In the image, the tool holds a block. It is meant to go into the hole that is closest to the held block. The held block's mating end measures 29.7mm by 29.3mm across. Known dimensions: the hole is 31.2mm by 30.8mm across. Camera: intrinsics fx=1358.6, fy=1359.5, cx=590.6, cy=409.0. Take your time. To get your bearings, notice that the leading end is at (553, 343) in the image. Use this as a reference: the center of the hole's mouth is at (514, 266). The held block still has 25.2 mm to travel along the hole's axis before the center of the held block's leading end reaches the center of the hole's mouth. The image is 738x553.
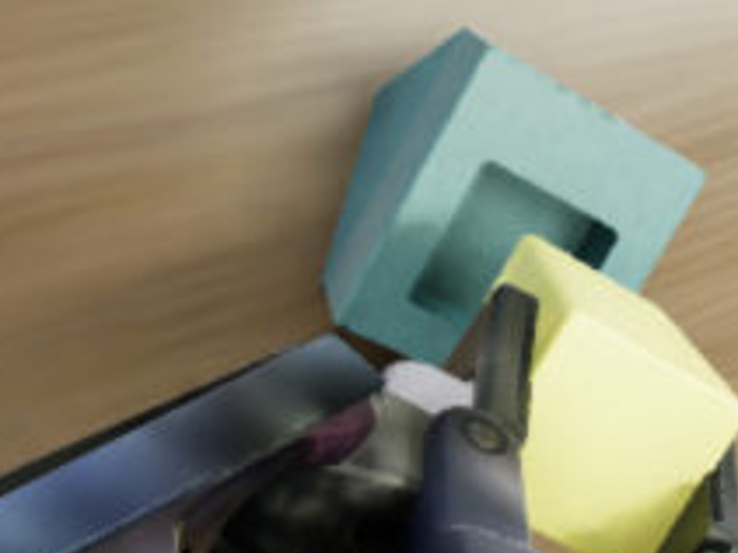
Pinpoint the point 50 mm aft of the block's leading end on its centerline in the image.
(596, 431)
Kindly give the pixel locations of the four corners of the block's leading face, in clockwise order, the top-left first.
(526, 229), (666, 312), (580, 450), (440, 374)
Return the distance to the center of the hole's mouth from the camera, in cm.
26.2 cm
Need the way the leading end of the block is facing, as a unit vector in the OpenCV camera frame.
[-0.15, -0.30, 0.94]
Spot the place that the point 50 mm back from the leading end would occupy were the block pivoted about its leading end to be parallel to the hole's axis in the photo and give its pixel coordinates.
(630, 455)
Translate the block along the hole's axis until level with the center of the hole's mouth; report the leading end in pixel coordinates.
(525, 301)
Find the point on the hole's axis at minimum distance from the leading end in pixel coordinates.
(543, 305)
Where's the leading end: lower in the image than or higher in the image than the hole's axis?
lower
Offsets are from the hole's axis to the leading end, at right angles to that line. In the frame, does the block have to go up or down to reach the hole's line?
It has to go up in the frame.
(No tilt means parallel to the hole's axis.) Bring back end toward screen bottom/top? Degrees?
Toward screen bottom, 5°
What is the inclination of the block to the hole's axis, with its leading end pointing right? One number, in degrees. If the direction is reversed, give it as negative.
6
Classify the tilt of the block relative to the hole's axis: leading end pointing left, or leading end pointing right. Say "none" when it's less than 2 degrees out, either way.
right
